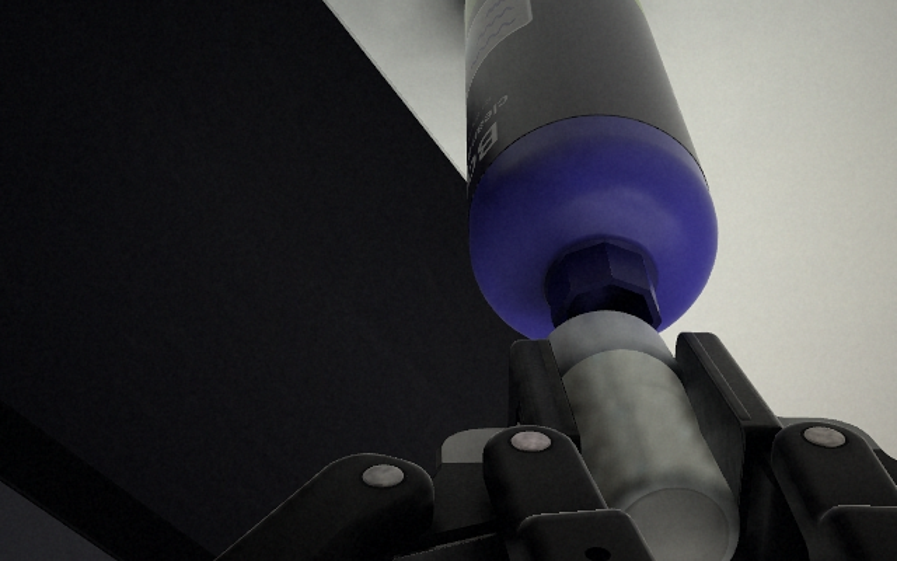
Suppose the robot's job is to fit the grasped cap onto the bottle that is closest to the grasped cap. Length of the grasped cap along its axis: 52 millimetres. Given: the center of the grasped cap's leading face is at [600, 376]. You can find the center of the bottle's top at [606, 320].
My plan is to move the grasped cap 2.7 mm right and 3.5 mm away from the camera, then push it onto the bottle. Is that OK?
Not yet. That move goes the wrong way. Tilt the grasped cap's back end 6° left and 18° away from the camera, pivoting on its leading end. Shift the grasped cap 2.7 mm right and 3.5 mm toward the camera. Then guide it straight on.
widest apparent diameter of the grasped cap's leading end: 144 px
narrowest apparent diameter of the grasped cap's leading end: 129 px
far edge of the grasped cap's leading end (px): [614, 438]
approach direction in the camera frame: [0.01, -0.60, 0.80]
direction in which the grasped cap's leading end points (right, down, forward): [-0.03, -0.32, 0.95]
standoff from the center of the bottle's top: 10.5 mm
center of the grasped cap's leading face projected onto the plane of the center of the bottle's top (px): [594, 337]
